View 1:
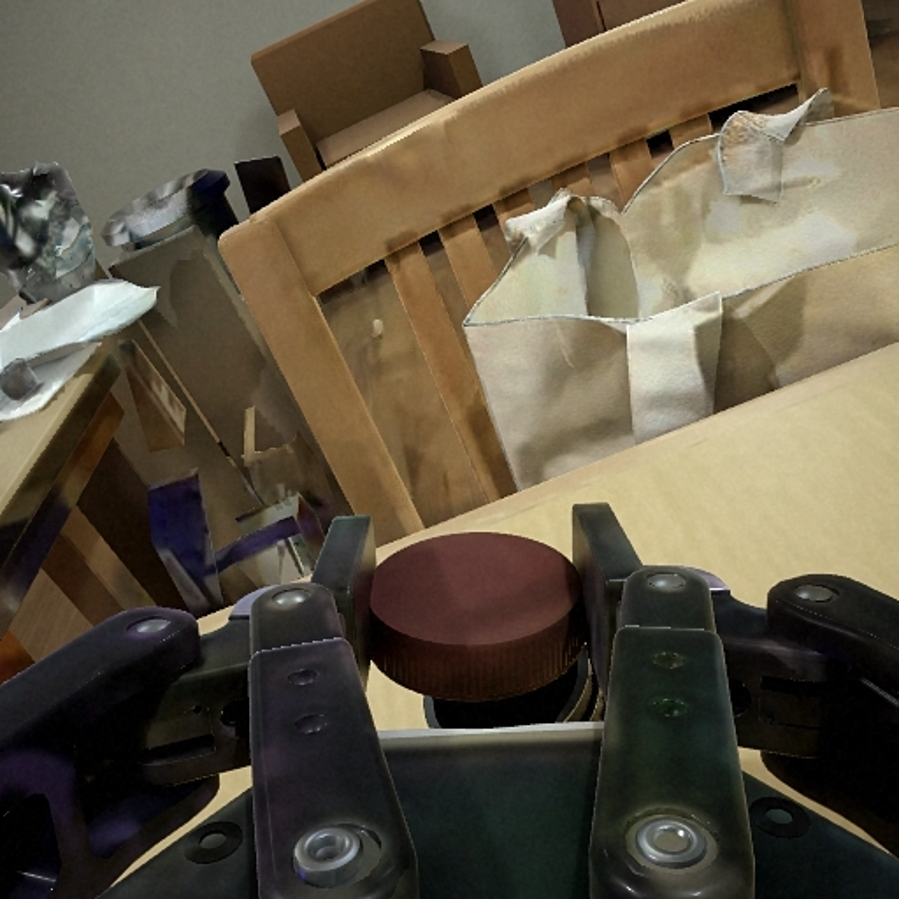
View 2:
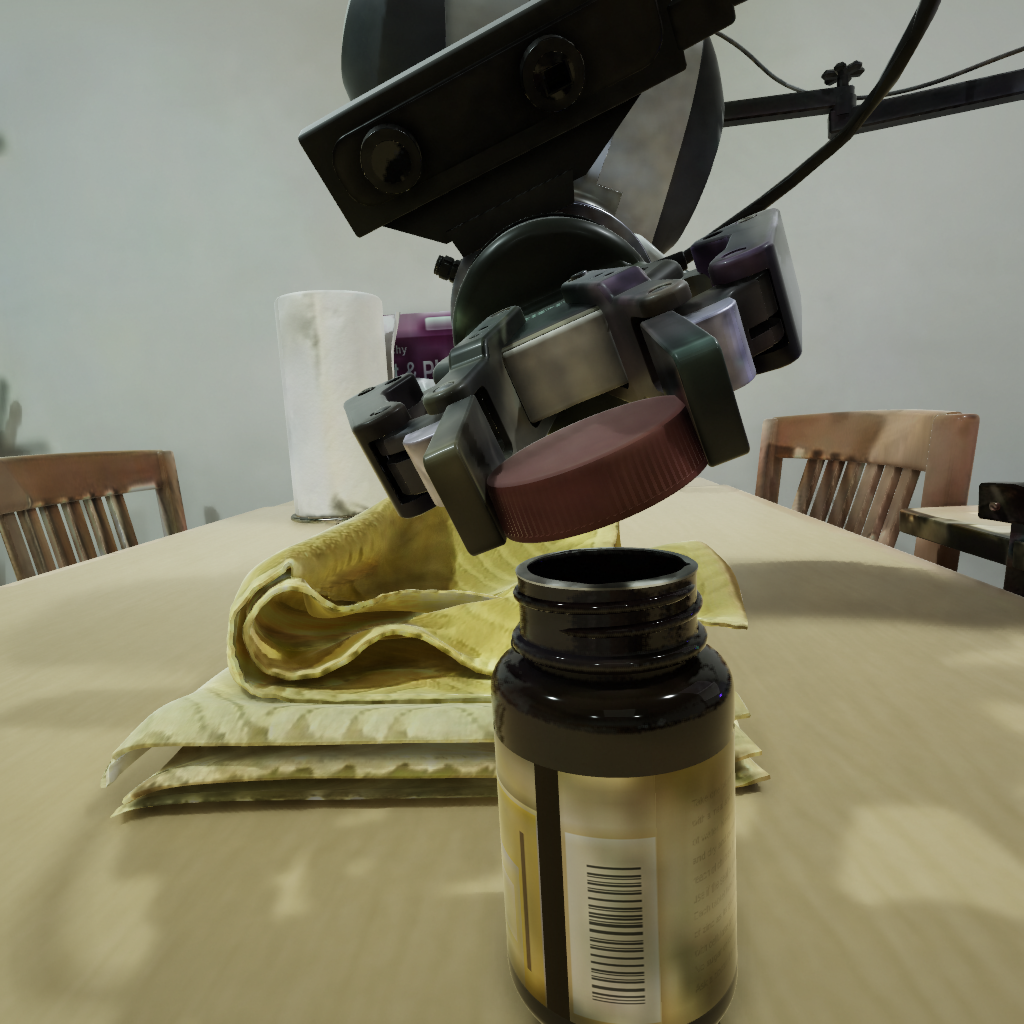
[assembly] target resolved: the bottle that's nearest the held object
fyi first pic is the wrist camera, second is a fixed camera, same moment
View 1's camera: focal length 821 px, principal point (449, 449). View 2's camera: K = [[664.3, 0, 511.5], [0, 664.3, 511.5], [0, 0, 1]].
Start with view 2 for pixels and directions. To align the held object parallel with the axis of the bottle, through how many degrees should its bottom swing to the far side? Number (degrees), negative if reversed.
-11
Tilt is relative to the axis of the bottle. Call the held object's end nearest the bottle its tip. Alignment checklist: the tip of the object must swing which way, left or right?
left
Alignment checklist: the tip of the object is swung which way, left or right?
right
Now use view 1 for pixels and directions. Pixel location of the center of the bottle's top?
(503, 678)
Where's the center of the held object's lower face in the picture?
(475, 630)
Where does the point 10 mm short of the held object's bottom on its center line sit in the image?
(473, 584)
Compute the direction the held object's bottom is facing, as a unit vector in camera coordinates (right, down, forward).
[0.05, 0.93, 0.37]
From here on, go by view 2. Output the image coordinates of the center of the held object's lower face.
(603, 489)
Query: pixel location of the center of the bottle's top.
(605, 563)
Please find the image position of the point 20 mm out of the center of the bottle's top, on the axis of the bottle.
(601, 460)
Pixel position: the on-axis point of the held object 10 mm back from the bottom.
(584, 442)
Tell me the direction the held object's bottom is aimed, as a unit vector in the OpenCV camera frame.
[0.40, 0.88, 0.25]
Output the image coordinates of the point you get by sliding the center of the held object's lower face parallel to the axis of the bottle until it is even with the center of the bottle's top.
(606, 563)
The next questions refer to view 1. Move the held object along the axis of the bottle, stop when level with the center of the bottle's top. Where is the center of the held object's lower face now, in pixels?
(501, 678)
